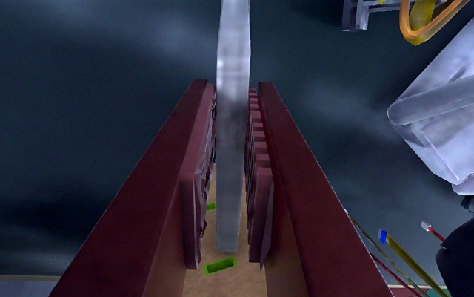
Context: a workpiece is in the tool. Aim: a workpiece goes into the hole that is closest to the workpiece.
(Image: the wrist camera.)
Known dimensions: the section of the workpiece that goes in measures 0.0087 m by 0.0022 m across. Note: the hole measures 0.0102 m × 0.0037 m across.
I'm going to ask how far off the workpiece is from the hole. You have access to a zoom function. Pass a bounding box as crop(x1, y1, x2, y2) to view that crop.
crop(170, 160, 290, 280)
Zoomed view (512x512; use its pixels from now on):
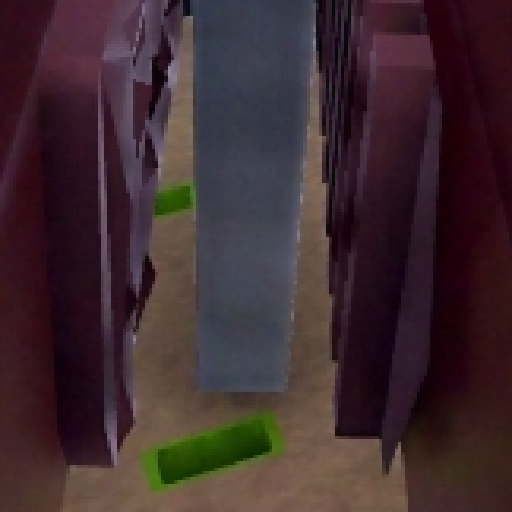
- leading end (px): (241, 382)
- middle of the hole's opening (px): (213, 451)
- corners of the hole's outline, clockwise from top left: (154, 451), (262, 417), (273, 451), (162, 486)
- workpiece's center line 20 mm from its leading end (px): (248, 227)
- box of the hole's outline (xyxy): [154, 417, 273, 486]
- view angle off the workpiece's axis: 37.8°
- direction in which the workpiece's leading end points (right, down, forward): [-0.05, 0.85, 0.52]
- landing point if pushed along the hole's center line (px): (243, 392)
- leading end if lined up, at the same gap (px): (211, 440)
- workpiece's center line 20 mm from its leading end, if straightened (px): (214, 225)
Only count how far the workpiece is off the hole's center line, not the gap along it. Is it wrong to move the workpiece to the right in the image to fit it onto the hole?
Yes
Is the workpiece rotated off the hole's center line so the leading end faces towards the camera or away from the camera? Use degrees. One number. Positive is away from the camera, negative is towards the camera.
+2.6
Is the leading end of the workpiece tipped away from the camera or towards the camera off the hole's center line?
away
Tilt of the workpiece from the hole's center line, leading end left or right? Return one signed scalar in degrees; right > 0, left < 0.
-8.1
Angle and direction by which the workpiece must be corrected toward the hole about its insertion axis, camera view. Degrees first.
14.6° counterclockwise
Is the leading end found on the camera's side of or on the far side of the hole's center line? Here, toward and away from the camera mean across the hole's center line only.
far side
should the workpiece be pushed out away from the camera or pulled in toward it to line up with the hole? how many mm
pulled in toward the camera, 5 mm
